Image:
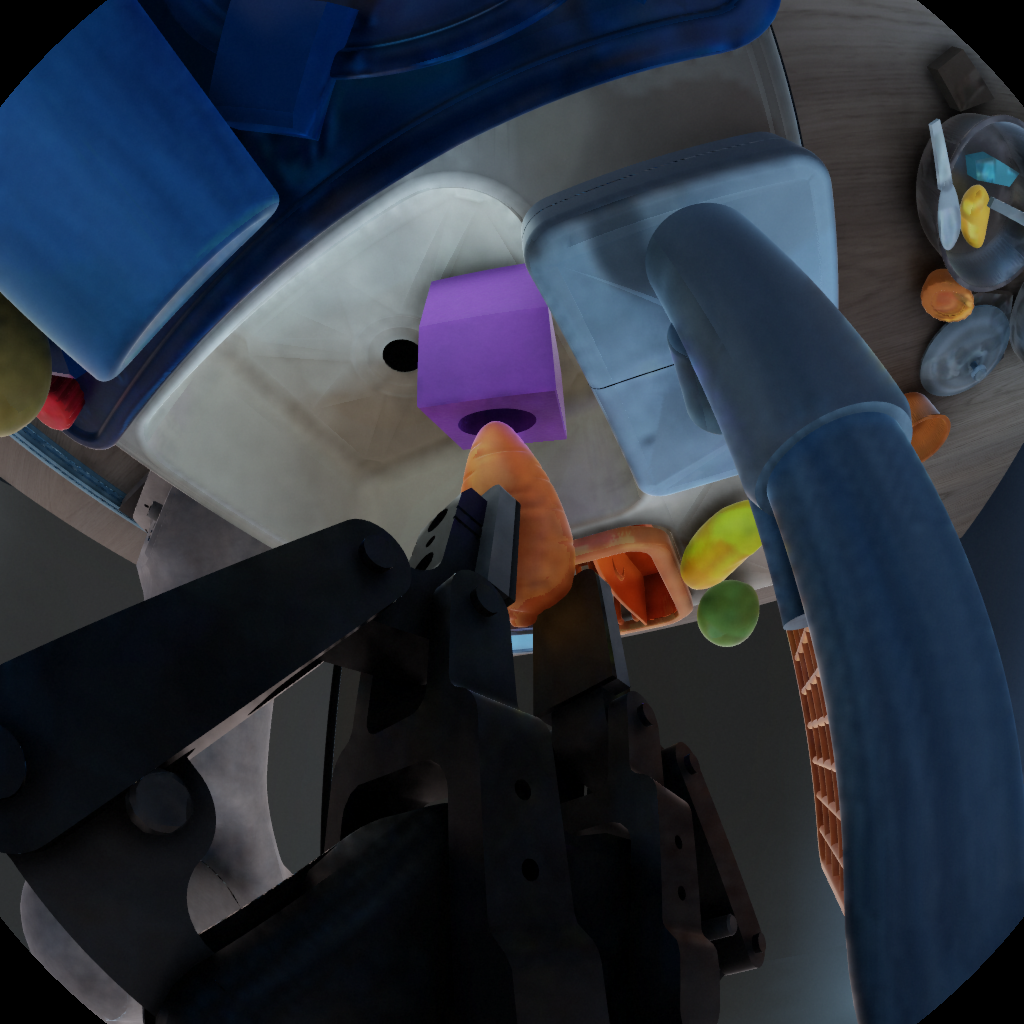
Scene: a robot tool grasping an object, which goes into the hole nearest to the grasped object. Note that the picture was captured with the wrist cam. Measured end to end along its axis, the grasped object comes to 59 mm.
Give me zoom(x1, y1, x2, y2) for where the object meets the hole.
zoom(290, 260, 680, 650)
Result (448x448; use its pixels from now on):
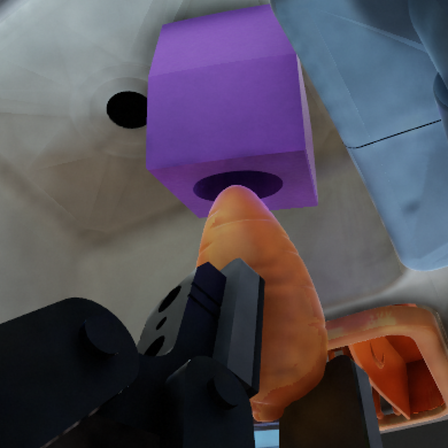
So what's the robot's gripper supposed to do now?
Tilt the object's tail end 6 degrees to the left and 7 degrees further from the camera, pivoting on its leading end. Move the object 1 mm to the right and 18 mm further from the camera. Then push it straight in.
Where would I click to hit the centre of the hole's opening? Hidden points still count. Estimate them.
(238, 187)
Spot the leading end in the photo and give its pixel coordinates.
(235, 188)
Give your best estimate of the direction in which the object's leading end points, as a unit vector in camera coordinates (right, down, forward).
[-0.15, -0.95, 0.27]
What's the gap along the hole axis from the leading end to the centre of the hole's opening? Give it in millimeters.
6 mm
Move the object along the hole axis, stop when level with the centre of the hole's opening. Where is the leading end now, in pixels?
(234, 165)
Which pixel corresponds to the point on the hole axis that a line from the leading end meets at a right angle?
(239, 208)
